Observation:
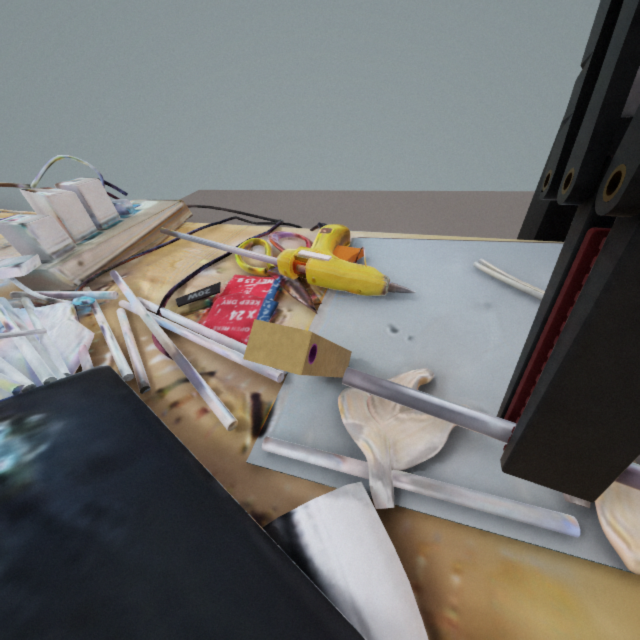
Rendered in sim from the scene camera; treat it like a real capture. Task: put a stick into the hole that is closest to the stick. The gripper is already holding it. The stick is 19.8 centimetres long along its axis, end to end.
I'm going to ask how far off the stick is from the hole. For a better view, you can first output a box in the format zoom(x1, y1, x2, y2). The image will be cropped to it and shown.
zoom(230, 260, 420, 450)
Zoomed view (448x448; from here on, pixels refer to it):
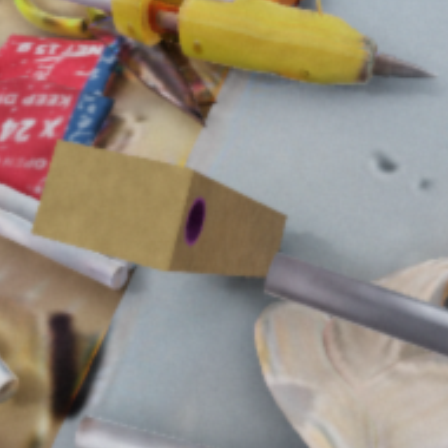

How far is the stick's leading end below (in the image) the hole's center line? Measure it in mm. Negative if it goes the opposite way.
5

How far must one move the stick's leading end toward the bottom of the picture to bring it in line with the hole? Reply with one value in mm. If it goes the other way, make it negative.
-5

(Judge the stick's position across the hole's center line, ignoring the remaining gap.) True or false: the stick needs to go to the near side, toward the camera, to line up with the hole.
False

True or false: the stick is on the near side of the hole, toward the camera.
True

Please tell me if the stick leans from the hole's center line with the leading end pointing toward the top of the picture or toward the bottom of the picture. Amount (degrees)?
4° up

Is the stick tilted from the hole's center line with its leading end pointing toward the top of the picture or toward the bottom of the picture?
Up

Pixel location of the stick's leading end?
x=270, y=271

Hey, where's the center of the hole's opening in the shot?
x=195, y=221

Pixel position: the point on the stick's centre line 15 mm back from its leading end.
x=359, y=302

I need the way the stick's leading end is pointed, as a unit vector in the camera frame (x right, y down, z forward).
[-0.91, -0.26, 0.32]

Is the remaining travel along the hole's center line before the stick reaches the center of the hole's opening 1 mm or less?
No

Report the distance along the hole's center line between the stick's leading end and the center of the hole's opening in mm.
18 mm

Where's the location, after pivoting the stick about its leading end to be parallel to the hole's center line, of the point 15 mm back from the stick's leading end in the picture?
x=360, y=295

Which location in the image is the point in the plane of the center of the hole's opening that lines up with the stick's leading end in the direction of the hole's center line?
x=176, y=246

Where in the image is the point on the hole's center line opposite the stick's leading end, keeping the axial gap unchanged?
x=285, y=243
